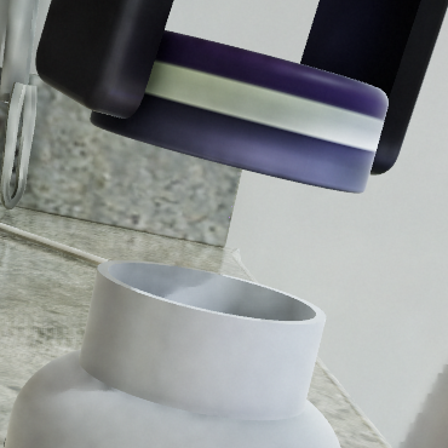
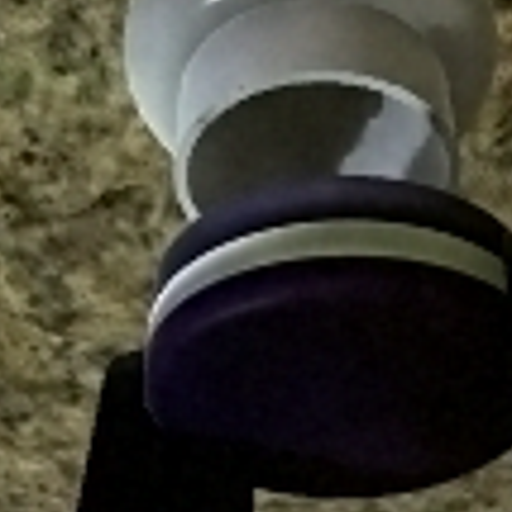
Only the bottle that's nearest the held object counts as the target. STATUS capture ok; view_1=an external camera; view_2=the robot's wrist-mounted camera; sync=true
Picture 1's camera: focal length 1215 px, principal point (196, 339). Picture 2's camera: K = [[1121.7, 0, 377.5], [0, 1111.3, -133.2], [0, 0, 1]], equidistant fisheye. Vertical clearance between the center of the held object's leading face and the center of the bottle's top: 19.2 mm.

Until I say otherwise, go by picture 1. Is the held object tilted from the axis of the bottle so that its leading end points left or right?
Left

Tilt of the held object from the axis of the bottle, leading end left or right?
Left

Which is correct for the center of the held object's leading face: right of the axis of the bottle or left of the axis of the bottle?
Left

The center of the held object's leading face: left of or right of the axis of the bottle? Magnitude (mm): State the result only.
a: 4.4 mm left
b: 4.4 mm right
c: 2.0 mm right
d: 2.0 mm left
d

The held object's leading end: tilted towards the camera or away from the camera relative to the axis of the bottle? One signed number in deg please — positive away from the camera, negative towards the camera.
-1

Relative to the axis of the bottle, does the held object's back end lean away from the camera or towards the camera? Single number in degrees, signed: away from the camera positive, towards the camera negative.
1

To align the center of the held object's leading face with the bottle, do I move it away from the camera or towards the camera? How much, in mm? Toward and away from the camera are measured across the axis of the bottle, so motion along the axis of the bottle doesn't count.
0.8 mm away

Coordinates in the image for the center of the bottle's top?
(212, 290)

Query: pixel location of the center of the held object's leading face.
(226, 158)

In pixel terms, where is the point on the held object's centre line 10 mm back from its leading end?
(244, 88)

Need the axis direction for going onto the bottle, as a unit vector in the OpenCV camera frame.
[-0.21, 0.95, 0.21]

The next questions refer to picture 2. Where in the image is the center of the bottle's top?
(317, 180)

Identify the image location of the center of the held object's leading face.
(345, 301)

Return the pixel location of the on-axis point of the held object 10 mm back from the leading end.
(347, 378)

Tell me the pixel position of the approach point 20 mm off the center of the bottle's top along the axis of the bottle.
(325, 311)

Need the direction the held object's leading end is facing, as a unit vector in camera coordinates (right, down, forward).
[-0.04, -0.49, 0.87]

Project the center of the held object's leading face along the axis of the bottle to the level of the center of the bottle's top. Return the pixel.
(336, 177)

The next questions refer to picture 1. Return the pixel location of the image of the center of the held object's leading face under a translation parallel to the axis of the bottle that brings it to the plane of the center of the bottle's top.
(198, 288)

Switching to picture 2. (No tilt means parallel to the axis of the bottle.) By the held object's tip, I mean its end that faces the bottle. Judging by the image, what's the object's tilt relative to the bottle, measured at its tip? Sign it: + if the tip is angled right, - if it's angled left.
2°

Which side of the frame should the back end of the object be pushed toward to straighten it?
Right
